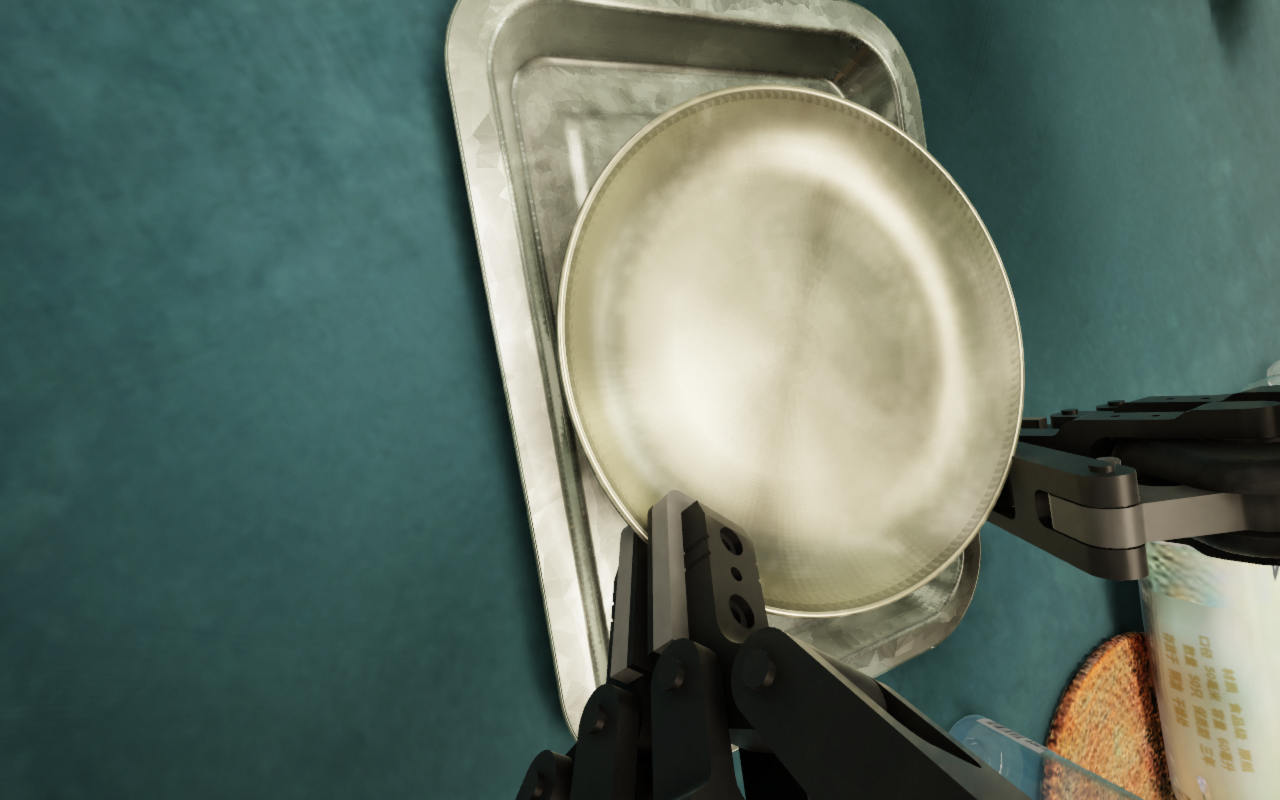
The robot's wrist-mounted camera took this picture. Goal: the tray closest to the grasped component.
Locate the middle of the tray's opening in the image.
(768, 353)
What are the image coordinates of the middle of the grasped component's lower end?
(792, 350)
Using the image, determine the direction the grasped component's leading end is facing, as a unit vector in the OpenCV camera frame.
[-0.30, 0.11, 0.95]
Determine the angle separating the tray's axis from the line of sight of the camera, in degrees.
37 degrees
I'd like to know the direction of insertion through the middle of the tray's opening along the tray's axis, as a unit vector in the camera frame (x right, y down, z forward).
[-0.41, 0.02, 0.91]
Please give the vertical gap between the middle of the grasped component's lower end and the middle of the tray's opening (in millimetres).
34.0 mm
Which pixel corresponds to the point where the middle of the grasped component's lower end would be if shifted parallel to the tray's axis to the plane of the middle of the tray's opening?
(725, 361)
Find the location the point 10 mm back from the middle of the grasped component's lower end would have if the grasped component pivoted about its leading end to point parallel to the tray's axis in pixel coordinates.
(816, 346)
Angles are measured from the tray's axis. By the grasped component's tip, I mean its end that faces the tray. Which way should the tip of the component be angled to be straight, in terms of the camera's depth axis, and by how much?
Toward the camera, 6°
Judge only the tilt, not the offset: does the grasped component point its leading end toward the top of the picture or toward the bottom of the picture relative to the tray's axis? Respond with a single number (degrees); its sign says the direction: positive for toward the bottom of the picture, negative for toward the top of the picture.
+6
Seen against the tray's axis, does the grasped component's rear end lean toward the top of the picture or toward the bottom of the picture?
up
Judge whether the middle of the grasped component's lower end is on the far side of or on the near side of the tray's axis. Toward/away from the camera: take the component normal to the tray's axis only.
near side
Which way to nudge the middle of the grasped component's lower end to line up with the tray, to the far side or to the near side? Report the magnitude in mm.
far side, 17.6 mm
